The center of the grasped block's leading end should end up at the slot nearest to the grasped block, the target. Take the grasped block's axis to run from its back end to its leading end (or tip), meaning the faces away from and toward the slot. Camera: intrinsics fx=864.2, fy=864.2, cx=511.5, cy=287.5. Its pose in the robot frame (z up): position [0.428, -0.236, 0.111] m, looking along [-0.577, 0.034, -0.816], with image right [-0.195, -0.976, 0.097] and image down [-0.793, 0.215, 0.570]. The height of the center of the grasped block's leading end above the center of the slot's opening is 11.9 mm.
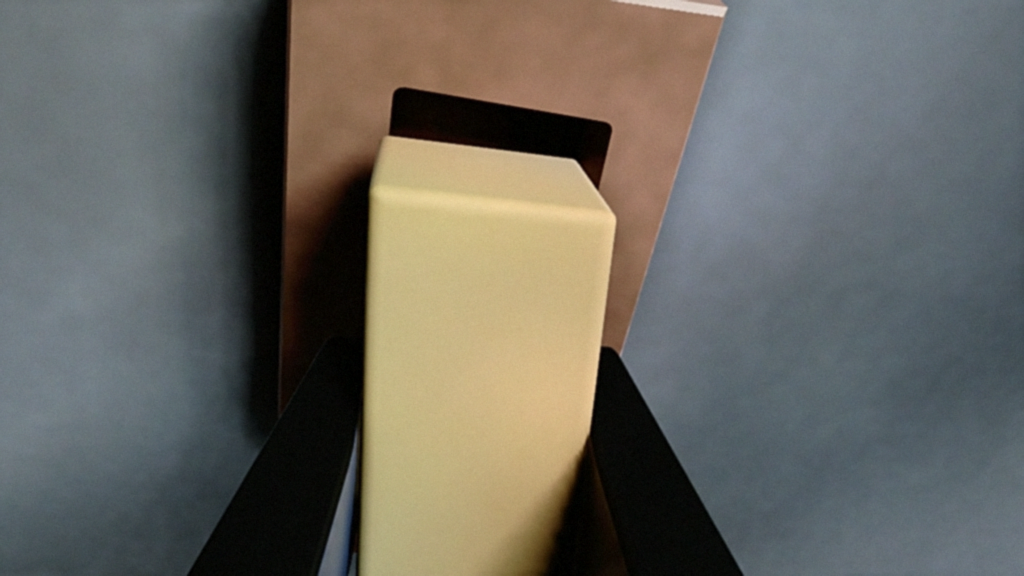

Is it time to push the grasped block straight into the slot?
No. Swing the grasped block's back end 13° farther from the camera, pivoting on its leading end. Twist it 3° clockwise, as seen from its back end. Shift the grasped block 2 mm right. Then push it straight in.
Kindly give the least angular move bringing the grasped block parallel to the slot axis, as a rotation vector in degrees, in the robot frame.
[-3, -13, 0]
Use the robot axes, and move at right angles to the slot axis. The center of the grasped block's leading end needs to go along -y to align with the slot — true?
Yes
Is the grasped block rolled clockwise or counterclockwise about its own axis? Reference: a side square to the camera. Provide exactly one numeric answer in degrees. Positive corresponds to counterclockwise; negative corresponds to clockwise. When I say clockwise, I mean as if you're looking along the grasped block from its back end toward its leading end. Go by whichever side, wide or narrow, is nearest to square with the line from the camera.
-9
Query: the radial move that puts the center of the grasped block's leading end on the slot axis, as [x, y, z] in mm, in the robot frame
[-0.4, -1.5, 0.0]
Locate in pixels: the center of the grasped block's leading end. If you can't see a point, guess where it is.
[464, 384]
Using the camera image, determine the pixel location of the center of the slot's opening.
[471, 325]
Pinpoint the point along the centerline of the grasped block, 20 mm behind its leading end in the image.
[474, 479]
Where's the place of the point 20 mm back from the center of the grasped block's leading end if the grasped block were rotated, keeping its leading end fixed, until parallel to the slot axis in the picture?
[475, 513]
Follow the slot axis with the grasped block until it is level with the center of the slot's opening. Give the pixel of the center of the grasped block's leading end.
[460, 325]
